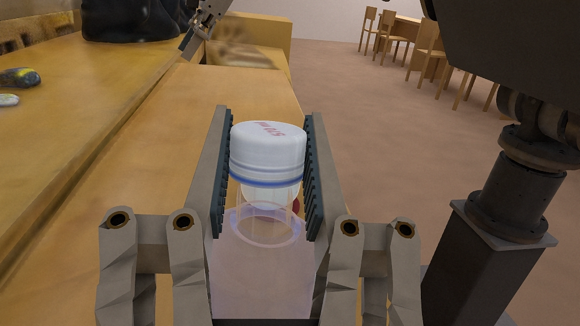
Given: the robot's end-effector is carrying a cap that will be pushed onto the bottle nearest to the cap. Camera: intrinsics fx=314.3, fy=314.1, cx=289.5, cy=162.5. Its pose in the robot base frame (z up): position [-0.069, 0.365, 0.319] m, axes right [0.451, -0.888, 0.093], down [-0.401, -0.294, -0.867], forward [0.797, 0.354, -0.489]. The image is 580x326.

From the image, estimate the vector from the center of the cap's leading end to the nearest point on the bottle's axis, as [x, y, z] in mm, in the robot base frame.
[1.7, 1.1, 0.0]
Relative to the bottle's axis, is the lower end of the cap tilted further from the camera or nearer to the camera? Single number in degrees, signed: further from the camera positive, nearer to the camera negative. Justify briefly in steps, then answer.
If it were straight, the cap would be seen about 59° from end-on
It's seen about 68° from end-on
Its back end leans 68 - 59 = 9° further from the camera, so its lower end points nearer to the camera
=> -9
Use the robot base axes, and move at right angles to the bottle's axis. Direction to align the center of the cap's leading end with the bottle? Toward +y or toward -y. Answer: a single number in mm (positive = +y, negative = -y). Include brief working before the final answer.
Move to the right ≈ -0.1 mm, along [0.48, -0.88, 0.00]
Move further from the camera ≈ 2.0 mm, along [0.88, 0.48, 0.00]
y: -0.1 × -0.88 + 2.0 × 0.48 = 1.0 mm
=> 1.0
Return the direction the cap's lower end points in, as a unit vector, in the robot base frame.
[-0.14, -0.08, -0.99]
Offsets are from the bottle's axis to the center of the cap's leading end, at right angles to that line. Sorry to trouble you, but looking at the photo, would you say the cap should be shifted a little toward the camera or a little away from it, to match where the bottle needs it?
away
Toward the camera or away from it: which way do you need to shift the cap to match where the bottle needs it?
Away
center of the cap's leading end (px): (266, 173)
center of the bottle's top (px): (264, 192)
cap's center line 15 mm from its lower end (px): (268, 141)
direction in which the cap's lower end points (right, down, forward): [-0.09, 0.94, 0.34]
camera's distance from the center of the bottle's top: 15.2 cm
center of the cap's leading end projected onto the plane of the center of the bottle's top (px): (264, 195)
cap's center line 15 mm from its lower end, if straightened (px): (268, 143)
